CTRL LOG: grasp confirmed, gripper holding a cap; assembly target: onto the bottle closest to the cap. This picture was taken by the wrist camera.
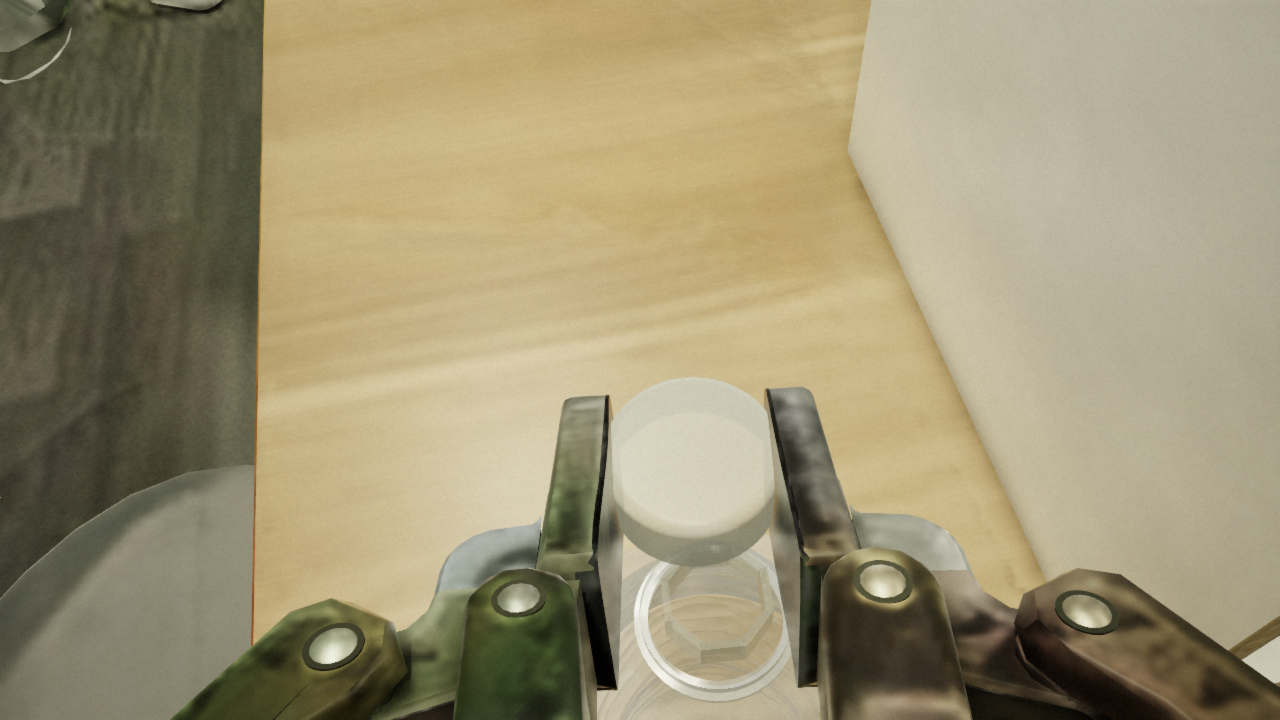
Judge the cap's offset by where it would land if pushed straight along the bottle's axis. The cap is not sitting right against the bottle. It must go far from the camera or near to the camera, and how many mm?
Near to the camera, by 5 mm.
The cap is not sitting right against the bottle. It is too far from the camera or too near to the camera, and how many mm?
Too far from the camera, by 5 mm.
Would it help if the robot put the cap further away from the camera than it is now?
No
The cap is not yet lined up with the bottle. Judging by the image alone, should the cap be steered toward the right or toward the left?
Toward the right
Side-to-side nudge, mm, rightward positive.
3 mm
